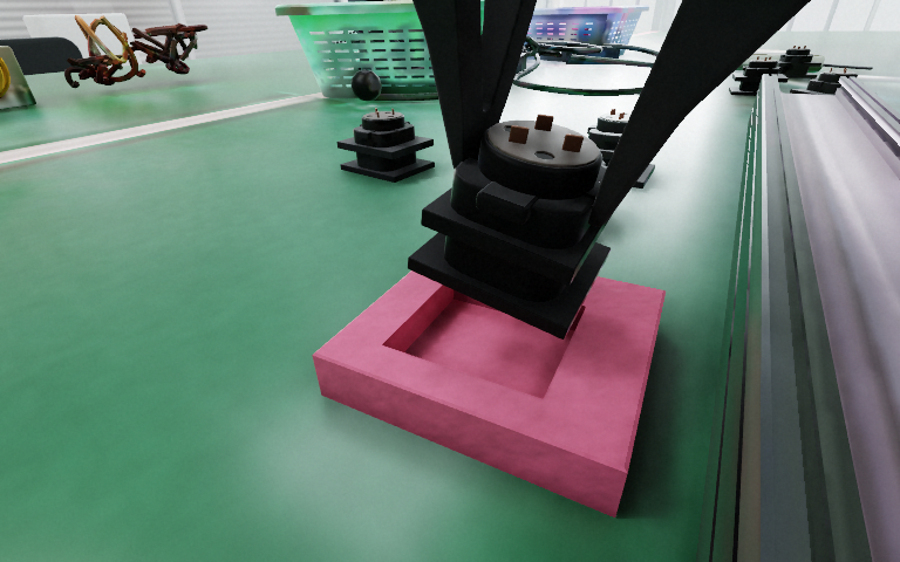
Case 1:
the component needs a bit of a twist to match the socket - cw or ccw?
ccw

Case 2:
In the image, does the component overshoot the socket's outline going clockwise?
Yes.

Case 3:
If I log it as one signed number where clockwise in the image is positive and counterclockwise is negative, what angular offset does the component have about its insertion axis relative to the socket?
2°

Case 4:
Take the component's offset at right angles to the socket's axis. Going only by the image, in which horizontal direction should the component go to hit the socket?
Leftward

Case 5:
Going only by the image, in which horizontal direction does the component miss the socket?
Rightward

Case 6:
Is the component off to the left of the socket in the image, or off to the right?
It's off to the right.

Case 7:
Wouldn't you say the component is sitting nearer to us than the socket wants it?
No

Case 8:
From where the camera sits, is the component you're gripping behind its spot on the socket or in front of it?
Behind

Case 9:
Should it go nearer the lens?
Yes

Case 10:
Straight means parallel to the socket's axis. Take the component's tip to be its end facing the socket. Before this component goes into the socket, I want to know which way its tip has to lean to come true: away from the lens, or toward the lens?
Toward the lens

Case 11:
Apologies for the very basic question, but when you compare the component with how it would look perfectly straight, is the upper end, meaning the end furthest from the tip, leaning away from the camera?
No

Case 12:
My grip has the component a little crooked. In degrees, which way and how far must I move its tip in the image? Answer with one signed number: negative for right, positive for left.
-9°

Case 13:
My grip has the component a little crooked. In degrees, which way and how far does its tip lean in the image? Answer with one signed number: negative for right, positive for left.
9°

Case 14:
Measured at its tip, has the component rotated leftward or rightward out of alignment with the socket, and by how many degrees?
Leftward, 9°
